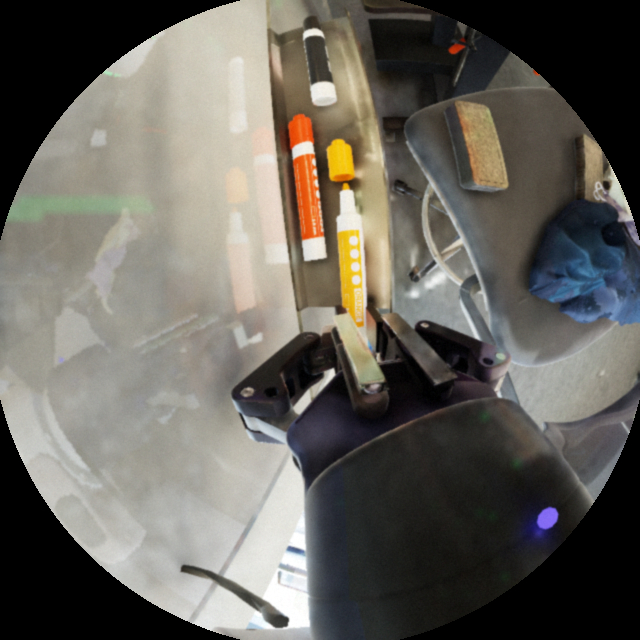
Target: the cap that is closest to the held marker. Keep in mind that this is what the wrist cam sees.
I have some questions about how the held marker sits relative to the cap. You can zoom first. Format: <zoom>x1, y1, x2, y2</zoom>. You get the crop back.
<zoom>280, 130, 380, 230</zoom>
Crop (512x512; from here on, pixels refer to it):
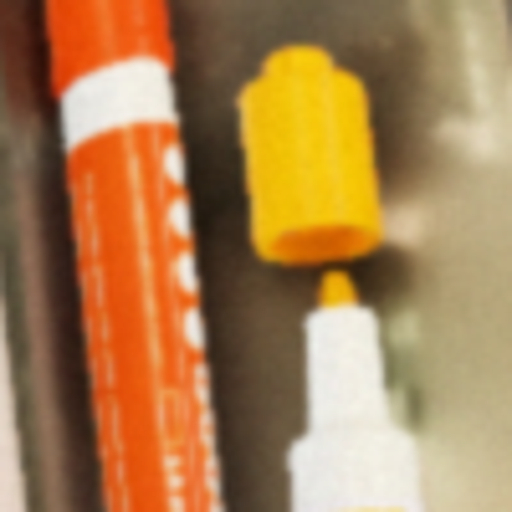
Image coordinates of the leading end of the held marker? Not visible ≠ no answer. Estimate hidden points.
(335, 274)
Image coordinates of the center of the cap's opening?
(319, 244)
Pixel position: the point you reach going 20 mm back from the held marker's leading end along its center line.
(351, 408)
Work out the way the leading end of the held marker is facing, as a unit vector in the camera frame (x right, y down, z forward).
[-0.09, -0.97, -0.21]
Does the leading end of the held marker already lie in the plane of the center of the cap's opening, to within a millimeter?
No
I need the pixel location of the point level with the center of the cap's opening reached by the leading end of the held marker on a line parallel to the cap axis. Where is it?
(331, 236)
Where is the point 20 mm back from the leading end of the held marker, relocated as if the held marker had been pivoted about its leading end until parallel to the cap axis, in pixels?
(351, 411)
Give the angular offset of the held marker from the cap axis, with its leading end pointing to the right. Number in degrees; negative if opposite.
0
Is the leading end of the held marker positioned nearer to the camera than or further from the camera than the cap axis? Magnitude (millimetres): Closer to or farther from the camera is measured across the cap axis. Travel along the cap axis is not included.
Unclear from this view: somewhere between 10.0 mm nearer and 0.0 mm. A closer look or another angle would help.
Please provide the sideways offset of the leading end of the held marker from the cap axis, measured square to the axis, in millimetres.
3.6
